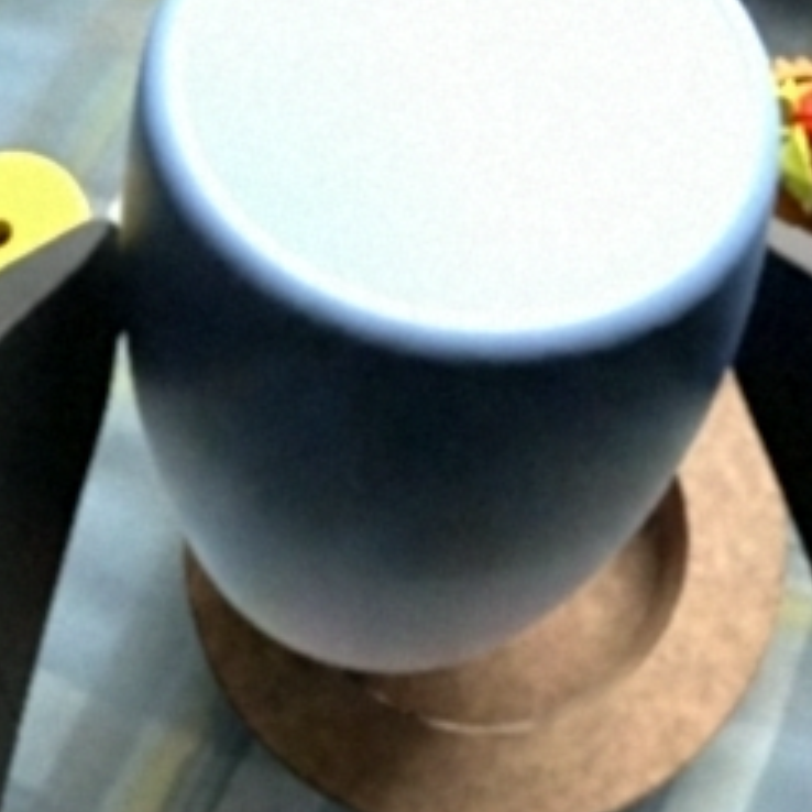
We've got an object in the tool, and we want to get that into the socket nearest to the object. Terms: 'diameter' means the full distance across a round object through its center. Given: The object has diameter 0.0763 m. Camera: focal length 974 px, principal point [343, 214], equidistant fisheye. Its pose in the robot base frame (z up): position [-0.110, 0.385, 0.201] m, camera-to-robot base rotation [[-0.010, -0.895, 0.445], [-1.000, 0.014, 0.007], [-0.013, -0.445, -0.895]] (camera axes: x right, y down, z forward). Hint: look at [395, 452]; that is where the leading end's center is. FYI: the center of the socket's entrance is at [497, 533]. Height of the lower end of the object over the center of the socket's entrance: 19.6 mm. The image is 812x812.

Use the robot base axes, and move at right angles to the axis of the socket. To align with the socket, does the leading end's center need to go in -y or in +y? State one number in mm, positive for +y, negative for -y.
-19.8
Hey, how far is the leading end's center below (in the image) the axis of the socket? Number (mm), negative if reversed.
-12.0
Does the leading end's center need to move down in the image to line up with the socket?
Yes
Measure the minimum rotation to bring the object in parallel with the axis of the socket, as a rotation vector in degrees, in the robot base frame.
[-1, -4, 0]
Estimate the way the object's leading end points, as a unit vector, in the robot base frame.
[-0.08, 0.02, -1.00]
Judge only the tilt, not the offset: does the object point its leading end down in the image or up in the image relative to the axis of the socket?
Down
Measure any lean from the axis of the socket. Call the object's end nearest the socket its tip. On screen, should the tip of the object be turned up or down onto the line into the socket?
up
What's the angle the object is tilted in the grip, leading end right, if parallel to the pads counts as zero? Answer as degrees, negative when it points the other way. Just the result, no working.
-1.0
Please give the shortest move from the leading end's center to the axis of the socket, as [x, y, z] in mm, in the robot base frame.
[-12.2, -19.8, 0.0]
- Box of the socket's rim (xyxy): [294, 343, 689, 733]
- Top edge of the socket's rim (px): [488, 343]
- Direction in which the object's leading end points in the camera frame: [-0.01, 0.51, 0.86]
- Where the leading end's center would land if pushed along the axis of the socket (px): [391, 474]
